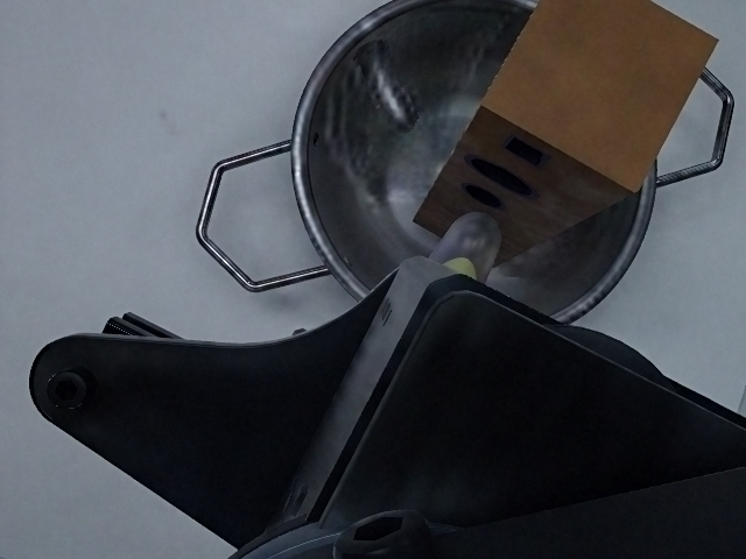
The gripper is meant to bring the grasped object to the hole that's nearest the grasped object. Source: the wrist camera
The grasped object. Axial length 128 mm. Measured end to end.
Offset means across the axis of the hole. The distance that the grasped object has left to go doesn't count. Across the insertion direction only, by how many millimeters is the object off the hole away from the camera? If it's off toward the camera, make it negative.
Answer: +5 mm
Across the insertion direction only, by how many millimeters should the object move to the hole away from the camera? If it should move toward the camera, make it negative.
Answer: -5 mm
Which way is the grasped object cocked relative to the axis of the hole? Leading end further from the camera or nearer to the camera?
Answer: Nearer
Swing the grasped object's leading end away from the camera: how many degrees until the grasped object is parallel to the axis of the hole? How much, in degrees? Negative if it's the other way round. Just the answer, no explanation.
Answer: 22
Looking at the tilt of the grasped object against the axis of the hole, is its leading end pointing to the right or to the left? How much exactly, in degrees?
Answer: Right, 1 degree
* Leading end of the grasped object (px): [488, 214]
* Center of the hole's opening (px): [501, 176]
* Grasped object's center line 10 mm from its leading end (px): [463, 256]
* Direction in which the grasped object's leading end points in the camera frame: [0.46, -0.85, -0.25]
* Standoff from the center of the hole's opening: 6 mm
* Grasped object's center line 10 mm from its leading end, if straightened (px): [464, 256]
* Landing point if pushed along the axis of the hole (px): [503, 187]
